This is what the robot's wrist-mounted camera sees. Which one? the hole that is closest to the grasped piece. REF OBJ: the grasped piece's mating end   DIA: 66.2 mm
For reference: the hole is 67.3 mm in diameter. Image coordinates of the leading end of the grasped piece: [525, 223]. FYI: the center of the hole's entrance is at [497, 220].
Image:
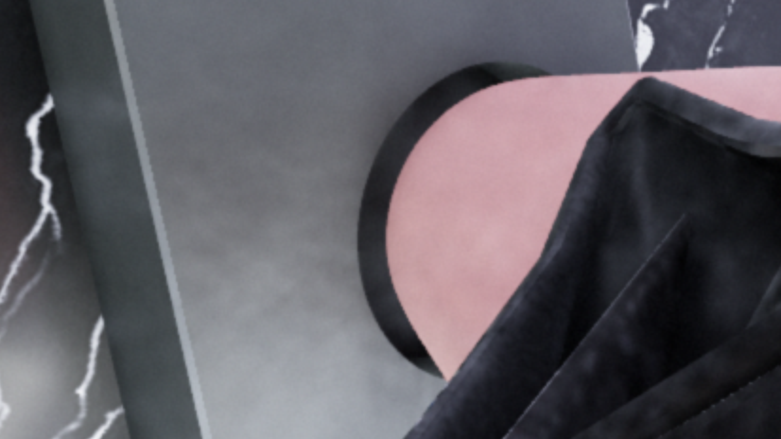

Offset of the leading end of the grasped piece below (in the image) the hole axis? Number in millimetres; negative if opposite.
-0.5
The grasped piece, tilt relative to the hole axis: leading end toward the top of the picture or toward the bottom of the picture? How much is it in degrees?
6.2° up
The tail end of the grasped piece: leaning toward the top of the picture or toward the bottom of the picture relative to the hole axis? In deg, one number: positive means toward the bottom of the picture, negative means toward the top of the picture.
6.2
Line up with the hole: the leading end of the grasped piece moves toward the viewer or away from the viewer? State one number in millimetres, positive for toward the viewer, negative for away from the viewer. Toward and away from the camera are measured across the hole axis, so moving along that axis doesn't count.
0.1
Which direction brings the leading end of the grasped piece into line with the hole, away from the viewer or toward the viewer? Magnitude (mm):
0.1 mm toward
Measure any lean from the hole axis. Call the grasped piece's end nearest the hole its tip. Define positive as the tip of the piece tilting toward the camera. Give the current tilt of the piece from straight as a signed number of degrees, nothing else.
-13.7
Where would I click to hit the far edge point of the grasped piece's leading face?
[648, 254]
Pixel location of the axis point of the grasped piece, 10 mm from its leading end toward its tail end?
[544, 233]
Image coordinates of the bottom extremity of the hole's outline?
[460, 383]
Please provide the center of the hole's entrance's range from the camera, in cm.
29.5 cm
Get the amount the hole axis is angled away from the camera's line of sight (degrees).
36.7
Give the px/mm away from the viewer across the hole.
3.8
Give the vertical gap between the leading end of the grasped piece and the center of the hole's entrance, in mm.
9.9
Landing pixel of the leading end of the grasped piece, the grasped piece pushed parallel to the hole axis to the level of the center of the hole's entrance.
[497, 217]
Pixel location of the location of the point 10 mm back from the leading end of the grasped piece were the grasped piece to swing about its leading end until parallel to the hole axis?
[555, 230]
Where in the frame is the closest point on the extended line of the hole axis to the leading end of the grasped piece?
[525, 226]
